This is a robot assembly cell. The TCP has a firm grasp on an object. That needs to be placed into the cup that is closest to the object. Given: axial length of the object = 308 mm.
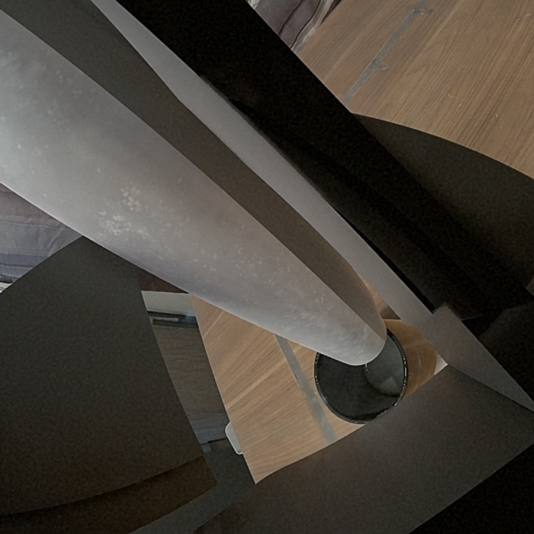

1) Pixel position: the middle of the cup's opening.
[356, 372]

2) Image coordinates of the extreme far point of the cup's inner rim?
[316, 377]

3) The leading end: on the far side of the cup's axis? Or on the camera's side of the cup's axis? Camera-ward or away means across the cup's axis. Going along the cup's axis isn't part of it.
Camera's side

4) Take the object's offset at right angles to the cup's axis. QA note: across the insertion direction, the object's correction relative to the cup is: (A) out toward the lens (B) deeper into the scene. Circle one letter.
B

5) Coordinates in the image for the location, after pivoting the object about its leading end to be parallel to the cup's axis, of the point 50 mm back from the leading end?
[319, 338]

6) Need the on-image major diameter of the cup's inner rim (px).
99 px

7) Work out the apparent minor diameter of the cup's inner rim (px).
87 px

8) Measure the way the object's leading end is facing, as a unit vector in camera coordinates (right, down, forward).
[0.57, 0.43, 0.70]

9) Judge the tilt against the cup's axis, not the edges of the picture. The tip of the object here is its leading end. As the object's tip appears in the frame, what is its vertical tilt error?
Tip tilted down

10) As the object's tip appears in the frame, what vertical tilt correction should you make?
Tip tilted up

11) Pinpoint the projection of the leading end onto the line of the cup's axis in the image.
[347, 375]

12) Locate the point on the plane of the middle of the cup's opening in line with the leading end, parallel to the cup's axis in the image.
[366, 335]

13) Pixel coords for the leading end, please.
[358, 336]

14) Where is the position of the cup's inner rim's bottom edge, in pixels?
[361, 421]

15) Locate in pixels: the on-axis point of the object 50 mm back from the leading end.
[335, 318]

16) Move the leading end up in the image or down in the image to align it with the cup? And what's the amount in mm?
Down, 29.0 mm

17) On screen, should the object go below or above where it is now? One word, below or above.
below

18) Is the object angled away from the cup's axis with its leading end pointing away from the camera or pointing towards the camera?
Away

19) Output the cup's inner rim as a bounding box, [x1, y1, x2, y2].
[316, 322, 403, 420]
